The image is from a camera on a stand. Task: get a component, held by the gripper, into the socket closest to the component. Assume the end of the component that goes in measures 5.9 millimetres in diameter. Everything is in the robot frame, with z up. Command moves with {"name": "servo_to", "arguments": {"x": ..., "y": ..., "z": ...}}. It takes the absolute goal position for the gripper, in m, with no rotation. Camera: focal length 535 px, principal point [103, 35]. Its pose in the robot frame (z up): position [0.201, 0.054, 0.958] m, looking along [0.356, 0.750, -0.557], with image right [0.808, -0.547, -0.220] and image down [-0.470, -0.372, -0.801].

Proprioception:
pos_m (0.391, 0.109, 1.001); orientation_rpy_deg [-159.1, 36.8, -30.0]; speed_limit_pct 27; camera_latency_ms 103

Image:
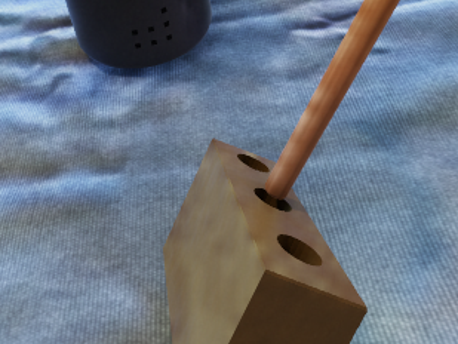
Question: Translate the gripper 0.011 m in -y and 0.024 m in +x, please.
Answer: {"name": "servo_to", "arguments": {"x": 0.415, "y": 0.098, "z": 1.001}}
